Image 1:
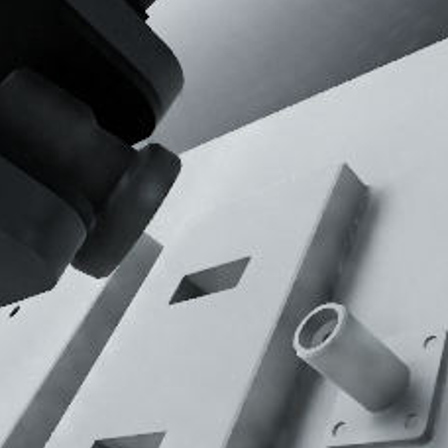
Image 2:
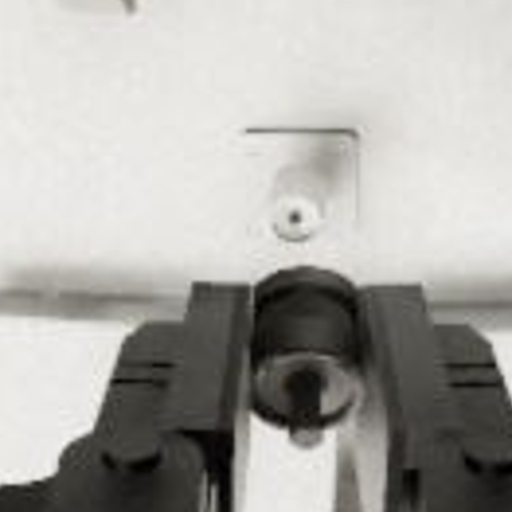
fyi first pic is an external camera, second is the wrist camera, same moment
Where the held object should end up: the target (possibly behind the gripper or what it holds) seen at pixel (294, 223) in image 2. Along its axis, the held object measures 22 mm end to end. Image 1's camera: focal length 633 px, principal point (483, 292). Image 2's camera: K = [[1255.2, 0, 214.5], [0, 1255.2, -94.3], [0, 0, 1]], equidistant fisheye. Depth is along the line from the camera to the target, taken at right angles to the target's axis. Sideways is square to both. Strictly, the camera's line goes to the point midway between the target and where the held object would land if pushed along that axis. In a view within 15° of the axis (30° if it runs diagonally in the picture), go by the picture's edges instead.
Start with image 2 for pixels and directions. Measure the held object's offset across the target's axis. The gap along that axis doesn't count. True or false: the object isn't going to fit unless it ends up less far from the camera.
True

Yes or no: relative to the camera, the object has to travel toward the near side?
Yes

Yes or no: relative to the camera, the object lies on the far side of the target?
Yes

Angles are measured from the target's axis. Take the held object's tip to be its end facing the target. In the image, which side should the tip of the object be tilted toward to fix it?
Right

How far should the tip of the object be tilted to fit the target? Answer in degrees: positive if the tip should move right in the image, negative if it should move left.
+2.6°

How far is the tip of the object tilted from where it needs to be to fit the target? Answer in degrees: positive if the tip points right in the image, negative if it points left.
-2.6°

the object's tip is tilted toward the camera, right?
yes

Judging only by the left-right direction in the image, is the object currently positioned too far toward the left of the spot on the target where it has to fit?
No

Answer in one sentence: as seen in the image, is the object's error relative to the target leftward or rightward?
Its error is rightward.

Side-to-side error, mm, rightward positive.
2.0 mm
